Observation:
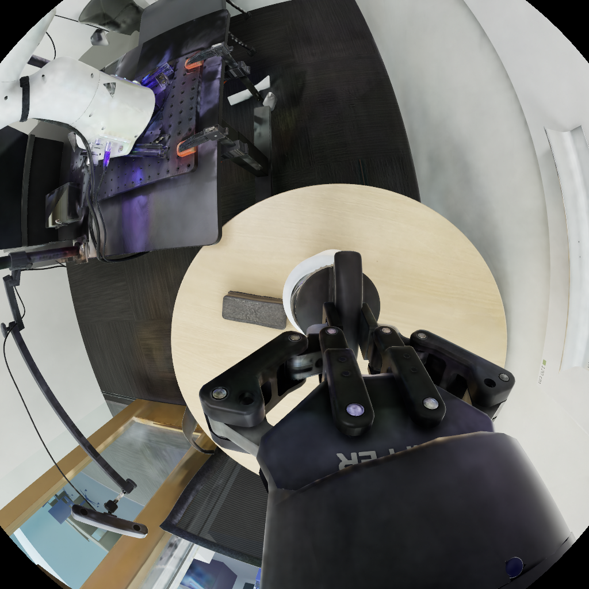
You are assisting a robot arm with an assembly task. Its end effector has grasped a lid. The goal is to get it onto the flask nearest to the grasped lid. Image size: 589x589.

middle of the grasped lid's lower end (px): x=335, y=303
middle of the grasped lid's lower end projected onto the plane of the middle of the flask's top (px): x=336, y=301
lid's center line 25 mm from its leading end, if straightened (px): x=334, y=311
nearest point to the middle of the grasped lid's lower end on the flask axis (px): x=322, y=310
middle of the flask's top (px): x=322, y=308
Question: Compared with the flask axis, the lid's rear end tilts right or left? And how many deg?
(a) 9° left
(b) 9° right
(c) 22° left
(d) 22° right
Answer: b
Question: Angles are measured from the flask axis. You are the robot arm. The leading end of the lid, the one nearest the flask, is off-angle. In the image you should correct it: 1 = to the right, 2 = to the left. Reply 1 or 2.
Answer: 1
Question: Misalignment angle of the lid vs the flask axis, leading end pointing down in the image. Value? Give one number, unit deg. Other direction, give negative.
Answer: 1
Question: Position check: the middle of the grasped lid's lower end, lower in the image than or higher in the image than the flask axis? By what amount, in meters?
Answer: 0.0064 m higher
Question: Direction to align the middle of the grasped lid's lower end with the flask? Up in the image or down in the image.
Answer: down
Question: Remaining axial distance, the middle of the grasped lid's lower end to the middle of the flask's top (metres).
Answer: Can't tell exactly at this size: about 0.0000 to 0.0150 m. A closer look would settle it.
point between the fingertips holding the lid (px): x=344, y=315
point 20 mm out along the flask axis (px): x=320, y=314
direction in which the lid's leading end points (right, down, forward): [0.03, -0.19, 0.98]
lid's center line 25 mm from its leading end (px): x=339, y=310
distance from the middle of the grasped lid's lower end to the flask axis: 0.0133 m
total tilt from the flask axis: 9°
